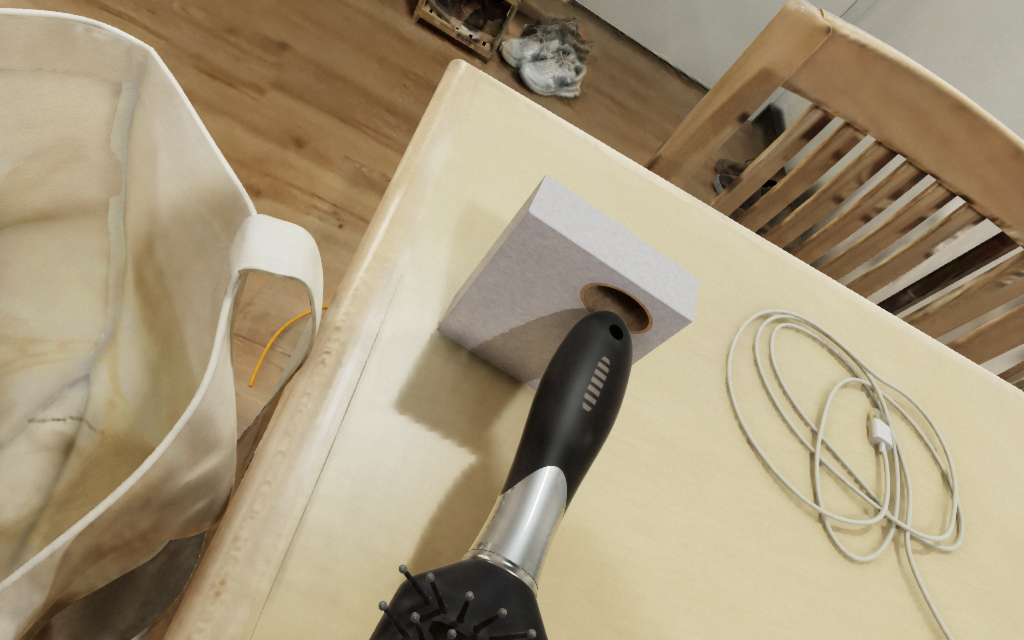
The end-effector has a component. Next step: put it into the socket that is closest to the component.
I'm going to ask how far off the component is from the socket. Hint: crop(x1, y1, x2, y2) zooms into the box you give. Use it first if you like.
crop(430, 220, 710, 500)
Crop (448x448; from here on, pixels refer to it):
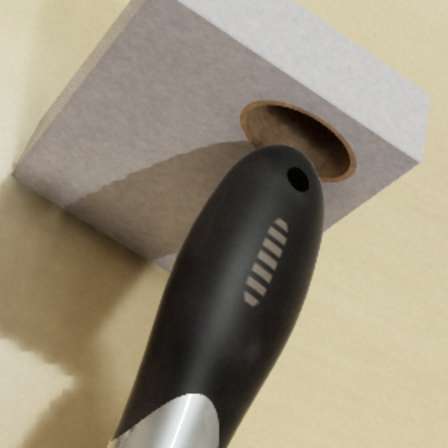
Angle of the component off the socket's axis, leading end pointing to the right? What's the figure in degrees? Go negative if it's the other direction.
6
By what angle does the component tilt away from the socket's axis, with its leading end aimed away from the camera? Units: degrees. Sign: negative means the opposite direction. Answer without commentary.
1
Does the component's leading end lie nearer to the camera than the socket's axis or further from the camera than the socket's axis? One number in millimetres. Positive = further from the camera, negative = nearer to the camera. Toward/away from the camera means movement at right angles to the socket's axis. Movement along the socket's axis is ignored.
0.5
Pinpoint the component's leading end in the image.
(296, 154)
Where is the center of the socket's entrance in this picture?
(298, 142)
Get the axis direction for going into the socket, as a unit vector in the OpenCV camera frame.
[0.29, -0.69, 0.66]
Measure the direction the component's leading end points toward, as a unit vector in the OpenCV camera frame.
[0.39, -0.65, 0.65]
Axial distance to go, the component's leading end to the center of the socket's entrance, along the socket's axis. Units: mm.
3.7 mm
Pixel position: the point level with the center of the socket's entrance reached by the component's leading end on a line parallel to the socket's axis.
(298, 144)
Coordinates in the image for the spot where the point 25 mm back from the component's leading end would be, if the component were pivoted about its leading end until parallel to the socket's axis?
(276, 230)
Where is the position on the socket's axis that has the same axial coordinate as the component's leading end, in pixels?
(295, 152)
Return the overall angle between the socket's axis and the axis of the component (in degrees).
6°
